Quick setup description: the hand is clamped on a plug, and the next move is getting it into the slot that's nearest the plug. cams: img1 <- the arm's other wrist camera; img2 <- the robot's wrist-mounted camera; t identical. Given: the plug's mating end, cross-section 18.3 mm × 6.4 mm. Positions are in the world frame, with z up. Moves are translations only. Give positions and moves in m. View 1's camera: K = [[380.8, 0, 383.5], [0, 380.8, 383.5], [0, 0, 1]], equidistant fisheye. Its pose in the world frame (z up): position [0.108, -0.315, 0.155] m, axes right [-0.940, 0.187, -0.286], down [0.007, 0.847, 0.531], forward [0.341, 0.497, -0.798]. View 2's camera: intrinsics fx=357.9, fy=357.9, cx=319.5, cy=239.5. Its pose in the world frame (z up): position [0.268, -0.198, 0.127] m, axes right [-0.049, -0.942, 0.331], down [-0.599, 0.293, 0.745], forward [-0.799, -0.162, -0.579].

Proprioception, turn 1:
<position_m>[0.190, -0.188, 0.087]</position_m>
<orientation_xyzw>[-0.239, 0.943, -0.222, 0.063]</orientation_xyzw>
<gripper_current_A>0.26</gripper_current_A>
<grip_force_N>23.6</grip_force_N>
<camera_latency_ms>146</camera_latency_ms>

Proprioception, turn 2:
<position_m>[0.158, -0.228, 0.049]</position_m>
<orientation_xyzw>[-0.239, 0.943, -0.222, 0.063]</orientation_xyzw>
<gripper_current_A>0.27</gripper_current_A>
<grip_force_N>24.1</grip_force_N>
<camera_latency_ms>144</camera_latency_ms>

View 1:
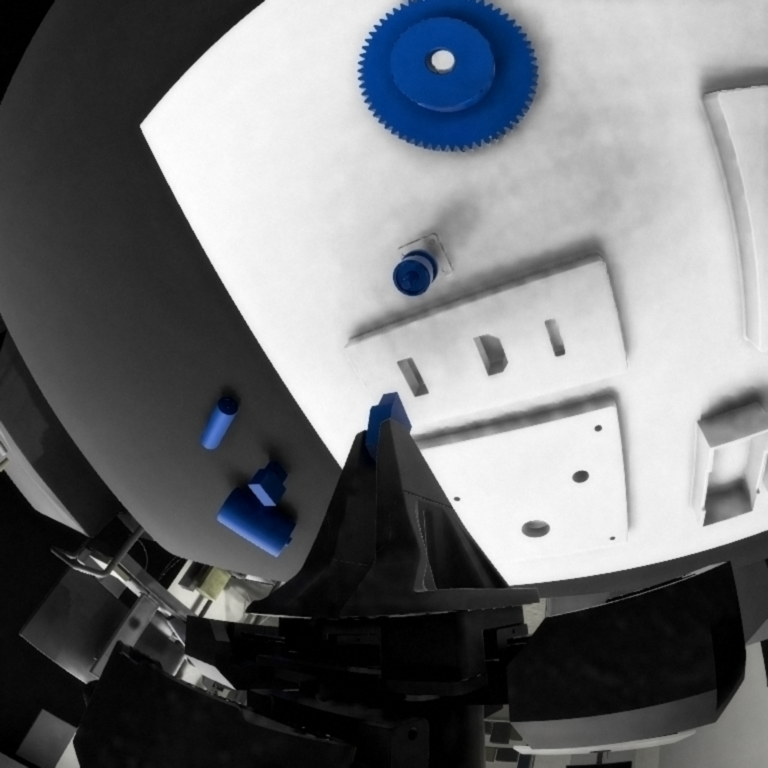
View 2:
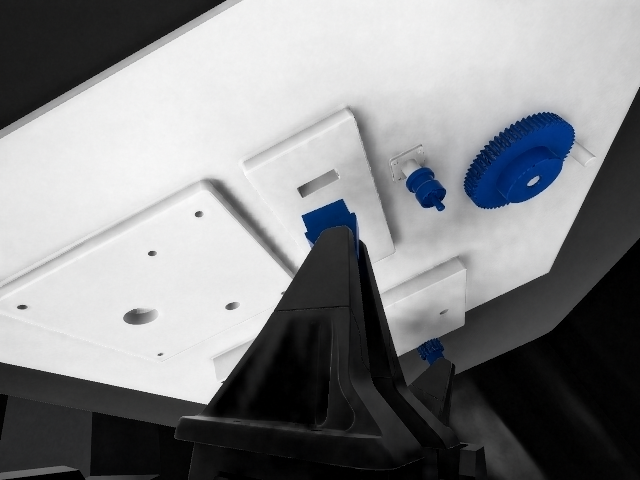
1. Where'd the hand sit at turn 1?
[0.190, -0.188, 0.087]
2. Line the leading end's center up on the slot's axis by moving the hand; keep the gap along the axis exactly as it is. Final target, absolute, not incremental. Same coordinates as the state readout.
[0.155, -0.232, 0.049]
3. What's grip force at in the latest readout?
24.1 N
